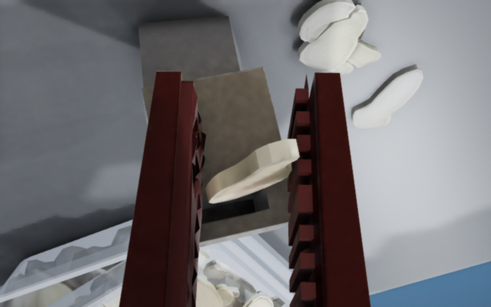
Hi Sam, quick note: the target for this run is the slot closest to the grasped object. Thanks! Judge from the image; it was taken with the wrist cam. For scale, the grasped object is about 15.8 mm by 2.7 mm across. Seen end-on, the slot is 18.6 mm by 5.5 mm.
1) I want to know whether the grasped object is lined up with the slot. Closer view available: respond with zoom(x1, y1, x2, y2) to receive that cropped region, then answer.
zoom(130, 100, 280, 250)
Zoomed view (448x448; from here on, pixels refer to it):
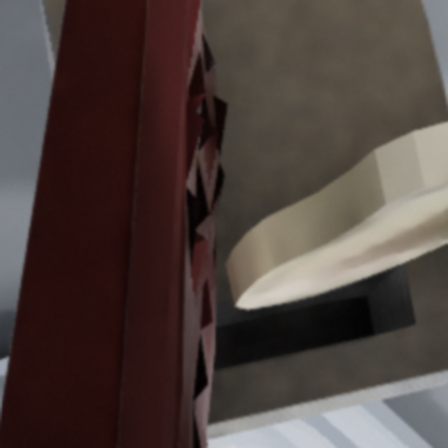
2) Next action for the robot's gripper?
Twist the grasped object 6.1 degrees clockwise, as seen from its tail end. Then guide it straight in.
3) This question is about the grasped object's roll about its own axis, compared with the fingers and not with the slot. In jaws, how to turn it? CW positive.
+20.2°
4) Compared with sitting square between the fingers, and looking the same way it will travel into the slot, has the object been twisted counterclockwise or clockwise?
counterclockwise
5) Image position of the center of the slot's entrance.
(301,316)
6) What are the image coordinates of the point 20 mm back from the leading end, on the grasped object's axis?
(382,212)
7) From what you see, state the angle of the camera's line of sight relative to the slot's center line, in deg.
9.0
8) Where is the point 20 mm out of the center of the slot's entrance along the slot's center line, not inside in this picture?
(332,283)
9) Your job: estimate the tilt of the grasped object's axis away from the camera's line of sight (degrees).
11.0
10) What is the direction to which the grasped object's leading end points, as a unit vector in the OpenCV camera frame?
[-0.12, 0.21, 0.97]
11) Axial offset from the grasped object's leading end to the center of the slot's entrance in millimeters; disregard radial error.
Unclear when looking along the axis: probably 19 to 34 mm. A look from the side would help.
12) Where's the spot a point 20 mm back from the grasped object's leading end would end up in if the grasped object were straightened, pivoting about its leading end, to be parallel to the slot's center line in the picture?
(385,213)
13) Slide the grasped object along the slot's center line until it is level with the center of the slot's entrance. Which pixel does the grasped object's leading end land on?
(297,312)
